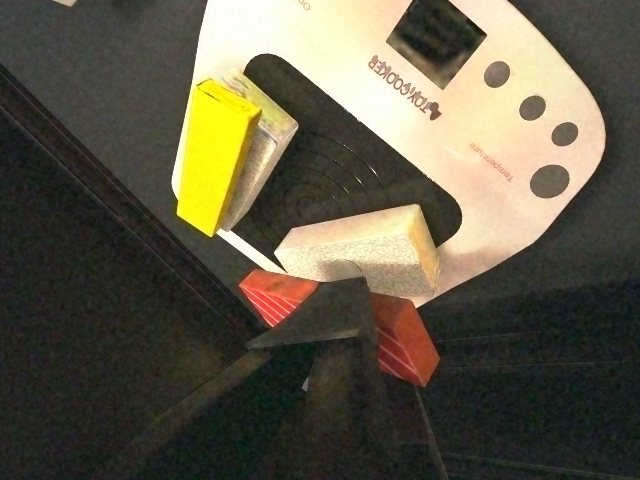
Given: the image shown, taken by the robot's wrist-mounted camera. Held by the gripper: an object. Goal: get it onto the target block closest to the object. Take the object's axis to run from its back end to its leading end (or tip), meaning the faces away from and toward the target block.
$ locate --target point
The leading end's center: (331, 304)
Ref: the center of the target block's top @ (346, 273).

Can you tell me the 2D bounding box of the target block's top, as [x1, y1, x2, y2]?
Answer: [276, 235, 429, 298]
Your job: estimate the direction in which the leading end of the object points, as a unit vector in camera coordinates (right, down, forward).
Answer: [0.59, -0.63, 0.49]
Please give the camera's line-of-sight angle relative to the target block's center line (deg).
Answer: 51°
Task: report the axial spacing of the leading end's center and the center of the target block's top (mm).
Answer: 36 mm
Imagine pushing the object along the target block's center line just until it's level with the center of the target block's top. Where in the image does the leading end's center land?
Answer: (365, 239)
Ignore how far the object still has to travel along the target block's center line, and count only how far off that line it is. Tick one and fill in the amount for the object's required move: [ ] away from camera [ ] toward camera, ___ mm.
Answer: Away from camera, 25 mm
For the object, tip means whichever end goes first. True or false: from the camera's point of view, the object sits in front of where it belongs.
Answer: True
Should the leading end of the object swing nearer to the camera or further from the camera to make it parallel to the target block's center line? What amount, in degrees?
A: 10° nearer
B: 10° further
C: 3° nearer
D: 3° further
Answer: B
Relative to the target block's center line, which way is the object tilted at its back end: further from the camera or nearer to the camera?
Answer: further
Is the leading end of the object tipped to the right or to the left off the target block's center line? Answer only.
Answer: right
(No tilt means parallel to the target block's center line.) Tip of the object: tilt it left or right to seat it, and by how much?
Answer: Left by 11°
